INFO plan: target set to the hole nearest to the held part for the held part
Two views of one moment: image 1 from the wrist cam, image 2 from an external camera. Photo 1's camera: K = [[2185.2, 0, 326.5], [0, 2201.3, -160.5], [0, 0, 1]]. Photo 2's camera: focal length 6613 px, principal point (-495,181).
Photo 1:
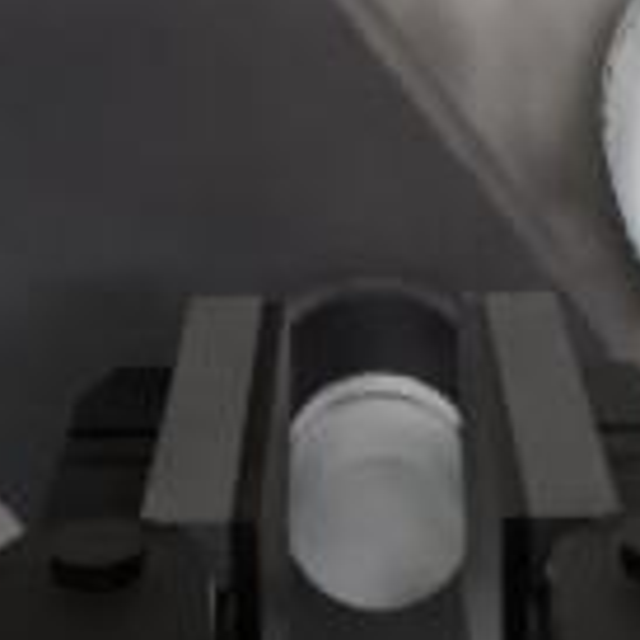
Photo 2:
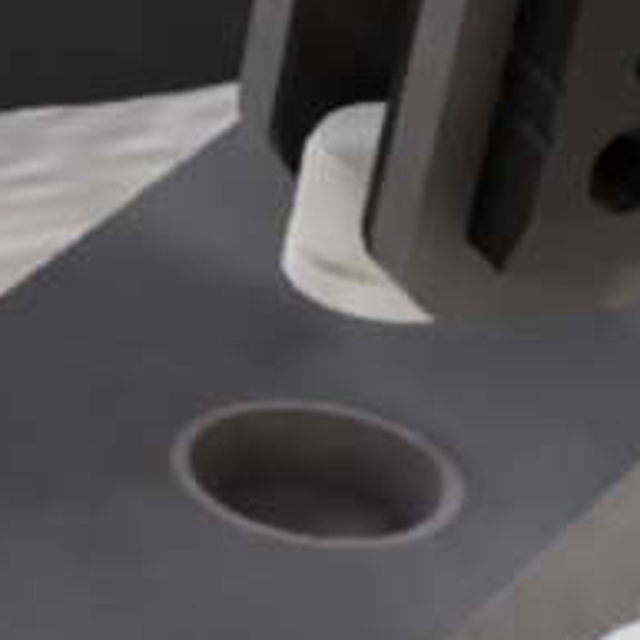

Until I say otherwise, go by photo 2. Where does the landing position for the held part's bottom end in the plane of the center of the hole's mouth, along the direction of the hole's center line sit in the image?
(354,471)

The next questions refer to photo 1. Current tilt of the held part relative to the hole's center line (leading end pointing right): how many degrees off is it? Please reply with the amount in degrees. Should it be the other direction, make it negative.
0.2

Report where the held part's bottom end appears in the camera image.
(378,460)

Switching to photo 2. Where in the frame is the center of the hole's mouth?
(316,472)

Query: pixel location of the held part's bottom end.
(383,273)

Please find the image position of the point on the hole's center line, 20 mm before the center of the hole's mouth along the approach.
(353,223)

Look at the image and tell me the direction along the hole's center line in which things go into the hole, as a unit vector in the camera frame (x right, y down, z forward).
[-0.07, 0.89, 0.46]

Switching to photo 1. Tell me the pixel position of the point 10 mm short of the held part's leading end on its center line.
(378,531)

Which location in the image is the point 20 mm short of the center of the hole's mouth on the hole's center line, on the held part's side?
(372,523)

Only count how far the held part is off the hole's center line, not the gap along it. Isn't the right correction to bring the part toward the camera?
No

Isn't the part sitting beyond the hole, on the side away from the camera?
No

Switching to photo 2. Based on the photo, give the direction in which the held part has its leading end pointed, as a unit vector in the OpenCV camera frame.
[-0.06, 0.89, 0.46]

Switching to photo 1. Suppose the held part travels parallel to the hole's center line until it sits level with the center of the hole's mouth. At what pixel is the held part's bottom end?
(377,364)

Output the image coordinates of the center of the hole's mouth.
(372,395)
